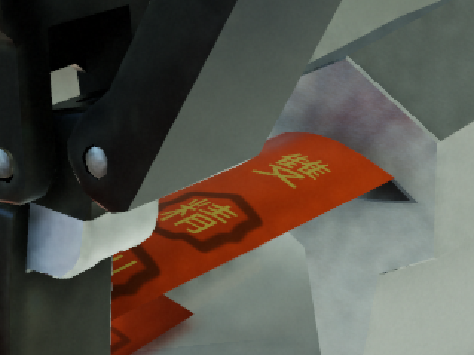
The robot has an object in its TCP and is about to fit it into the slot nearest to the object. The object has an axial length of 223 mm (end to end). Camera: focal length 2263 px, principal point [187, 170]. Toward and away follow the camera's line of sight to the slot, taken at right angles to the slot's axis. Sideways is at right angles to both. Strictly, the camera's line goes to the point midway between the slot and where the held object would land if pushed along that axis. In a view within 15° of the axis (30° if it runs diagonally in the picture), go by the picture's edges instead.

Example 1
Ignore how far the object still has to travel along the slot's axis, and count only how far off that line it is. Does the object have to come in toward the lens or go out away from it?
out

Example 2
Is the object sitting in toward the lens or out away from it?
in

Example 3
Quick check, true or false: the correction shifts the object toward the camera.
False

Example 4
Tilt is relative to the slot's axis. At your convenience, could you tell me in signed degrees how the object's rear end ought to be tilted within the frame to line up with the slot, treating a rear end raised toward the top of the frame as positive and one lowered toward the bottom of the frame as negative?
-3°

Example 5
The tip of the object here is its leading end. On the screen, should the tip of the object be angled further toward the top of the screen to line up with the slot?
Yes

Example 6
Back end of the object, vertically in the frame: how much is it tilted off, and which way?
3°, up

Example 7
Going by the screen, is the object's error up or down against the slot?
The error is up on the screen.

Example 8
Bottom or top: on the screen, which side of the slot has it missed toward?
top

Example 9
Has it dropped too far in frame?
No

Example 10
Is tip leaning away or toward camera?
toward

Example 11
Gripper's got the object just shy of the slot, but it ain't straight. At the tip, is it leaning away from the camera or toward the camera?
Toward

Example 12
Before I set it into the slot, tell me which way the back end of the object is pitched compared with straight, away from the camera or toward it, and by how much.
Away from the camera by 2°
